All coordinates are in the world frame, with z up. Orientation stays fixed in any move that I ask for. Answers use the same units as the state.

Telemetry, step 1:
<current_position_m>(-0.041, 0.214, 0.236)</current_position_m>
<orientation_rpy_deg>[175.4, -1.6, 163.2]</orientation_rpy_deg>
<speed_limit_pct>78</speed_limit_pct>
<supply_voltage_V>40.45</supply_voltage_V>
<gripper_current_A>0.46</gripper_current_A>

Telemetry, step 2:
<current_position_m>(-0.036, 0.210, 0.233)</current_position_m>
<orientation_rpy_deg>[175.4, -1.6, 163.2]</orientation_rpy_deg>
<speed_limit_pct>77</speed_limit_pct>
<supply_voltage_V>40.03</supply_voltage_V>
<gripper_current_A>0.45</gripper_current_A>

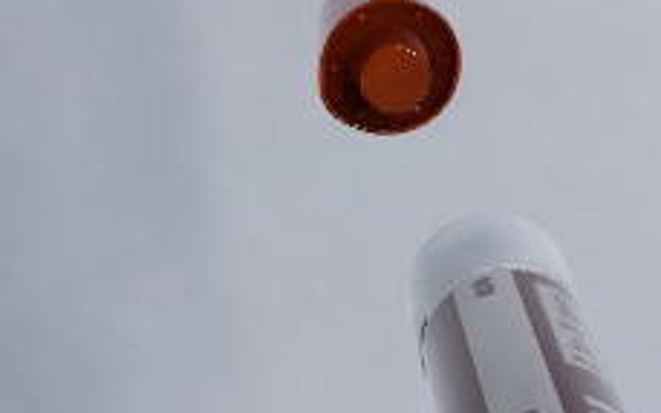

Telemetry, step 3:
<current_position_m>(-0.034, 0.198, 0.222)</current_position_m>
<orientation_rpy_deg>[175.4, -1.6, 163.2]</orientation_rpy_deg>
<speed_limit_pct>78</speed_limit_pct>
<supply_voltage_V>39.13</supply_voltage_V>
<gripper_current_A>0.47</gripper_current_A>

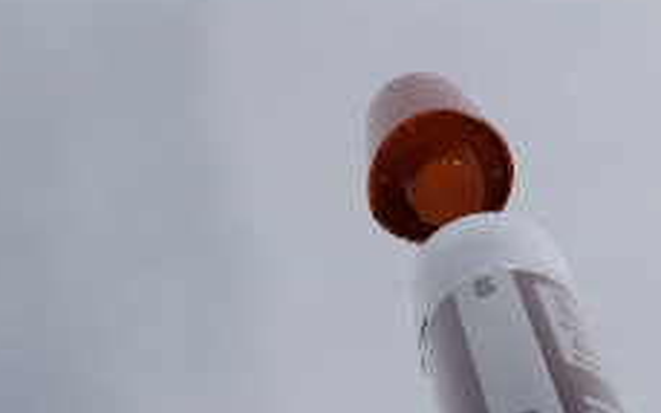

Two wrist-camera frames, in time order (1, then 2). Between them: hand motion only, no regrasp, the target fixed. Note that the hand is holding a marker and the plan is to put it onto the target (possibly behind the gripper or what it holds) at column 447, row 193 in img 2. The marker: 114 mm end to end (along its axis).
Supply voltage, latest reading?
39.13 V
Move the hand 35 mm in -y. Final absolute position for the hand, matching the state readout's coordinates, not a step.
(-0.034, 0.163, 0.222)
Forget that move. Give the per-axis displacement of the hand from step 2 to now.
(0.002, -0.012, -0.011)
